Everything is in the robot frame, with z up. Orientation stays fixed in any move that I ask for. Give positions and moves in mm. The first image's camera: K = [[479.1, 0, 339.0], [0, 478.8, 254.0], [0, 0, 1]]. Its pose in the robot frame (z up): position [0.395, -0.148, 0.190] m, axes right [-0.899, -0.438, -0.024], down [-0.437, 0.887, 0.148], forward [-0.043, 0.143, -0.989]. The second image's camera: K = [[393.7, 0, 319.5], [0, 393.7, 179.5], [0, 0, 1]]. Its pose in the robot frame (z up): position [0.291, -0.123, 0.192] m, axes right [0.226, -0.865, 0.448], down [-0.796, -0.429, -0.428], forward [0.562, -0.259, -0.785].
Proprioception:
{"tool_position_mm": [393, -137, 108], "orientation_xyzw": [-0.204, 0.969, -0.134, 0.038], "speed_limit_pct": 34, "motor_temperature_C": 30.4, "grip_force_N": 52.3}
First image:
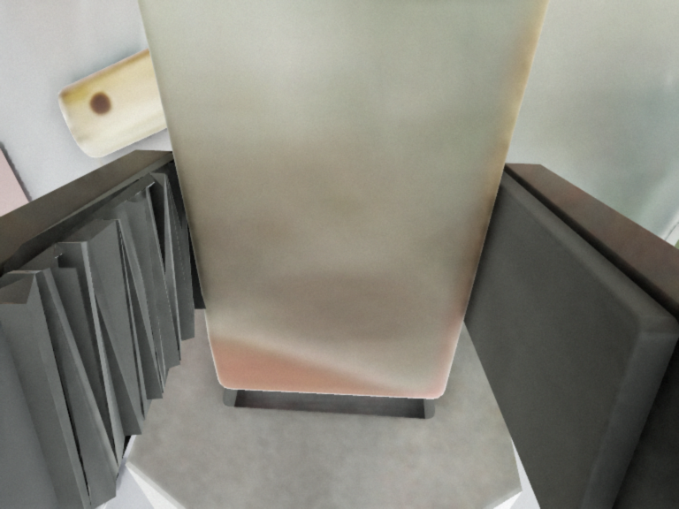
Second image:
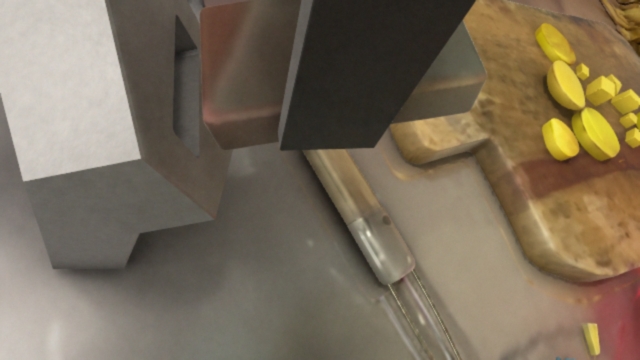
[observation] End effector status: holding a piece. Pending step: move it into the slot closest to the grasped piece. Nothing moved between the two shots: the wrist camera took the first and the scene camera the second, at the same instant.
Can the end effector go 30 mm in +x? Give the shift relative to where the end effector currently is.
[30, 0, 0]
